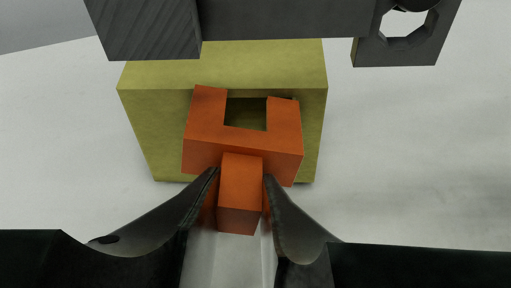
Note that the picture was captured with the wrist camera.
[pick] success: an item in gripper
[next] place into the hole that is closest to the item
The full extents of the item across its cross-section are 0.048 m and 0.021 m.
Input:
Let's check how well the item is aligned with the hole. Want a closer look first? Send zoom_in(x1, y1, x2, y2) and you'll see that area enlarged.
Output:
zoom_in(90, 8, 370, 288)
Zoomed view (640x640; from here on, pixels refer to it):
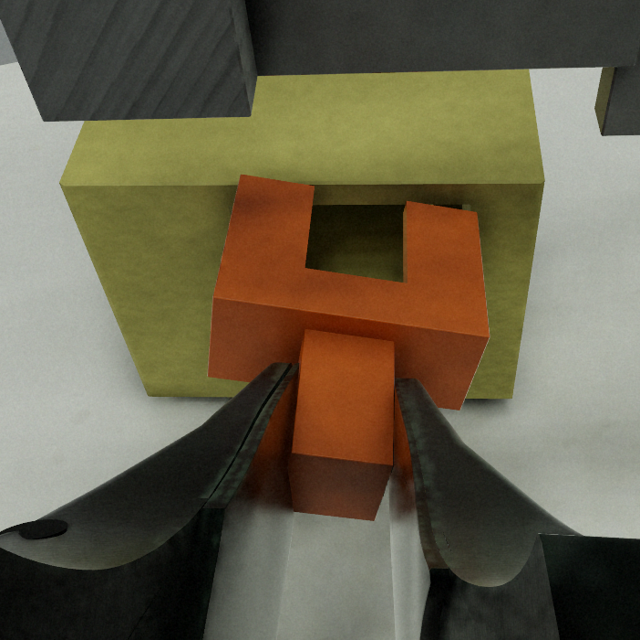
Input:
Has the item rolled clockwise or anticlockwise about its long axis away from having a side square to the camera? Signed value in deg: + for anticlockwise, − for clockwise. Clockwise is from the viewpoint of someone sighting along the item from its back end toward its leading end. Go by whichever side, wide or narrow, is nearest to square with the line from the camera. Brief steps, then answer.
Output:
Across its leading end, its midline runs from (236,214) to (464,250)
Square to the camera, that would run from (236,225) to (467,240)
So it's rolled about 7° clockwise
Answer: -7
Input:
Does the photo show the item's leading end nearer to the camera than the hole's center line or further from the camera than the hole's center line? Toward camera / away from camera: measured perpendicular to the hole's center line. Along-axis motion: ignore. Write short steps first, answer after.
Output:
Leading end at (352,232), hole at (351,245)
Gap along the axis ≈ 6.0 mm
Pushed straight in, it lands at (353,212)
Its miss has a component of 32.9 px nearer to the camera
Scale that way ≈ 3.32 px/mm
Offset = 32.9 / 3.32 = 9.9 mm
Answer: nearer
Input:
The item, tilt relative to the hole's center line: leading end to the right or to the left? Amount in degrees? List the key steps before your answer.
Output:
Leading end at (352,232)
50 mm back along its center line: (340,425)
If it were straight, that would be at (337,439)
The difference has a component of 1.8 px to the right
At about 5.95 px/mm, that's 1.8 / 5.95 = 0.3 mm
Its back end leans asin(0.3 / 50) = 0° that way
Answer: 0°
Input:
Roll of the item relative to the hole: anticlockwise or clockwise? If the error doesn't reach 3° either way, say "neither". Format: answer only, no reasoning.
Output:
clockwise
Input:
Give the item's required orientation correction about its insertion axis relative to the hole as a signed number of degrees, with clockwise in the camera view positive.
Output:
-12°
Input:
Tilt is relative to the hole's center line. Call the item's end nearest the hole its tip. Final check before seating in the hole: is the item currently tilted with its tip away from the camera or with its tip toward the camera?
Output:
It is tilted with its tip 5° away from the camera.
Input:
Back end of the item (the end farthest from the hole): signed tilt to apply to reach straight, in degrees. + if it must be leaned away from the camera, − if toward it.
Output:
5°
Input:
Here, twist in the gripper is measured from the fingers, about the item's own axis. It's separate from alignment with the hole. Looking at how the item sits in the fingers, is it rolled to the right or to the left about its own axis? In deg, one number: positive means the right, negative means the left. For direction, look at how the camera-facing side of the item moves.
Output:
10
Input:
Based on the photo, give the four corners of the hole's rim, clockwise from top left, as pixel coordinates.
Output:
(227,205), (471,204), (465,282), (245,282)
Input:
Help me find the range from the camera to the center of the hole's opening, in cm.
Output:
19.0 cm
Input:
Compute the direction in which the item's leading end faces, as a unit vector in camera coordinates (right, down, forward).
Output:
[0.02, -0.70, 0.71]
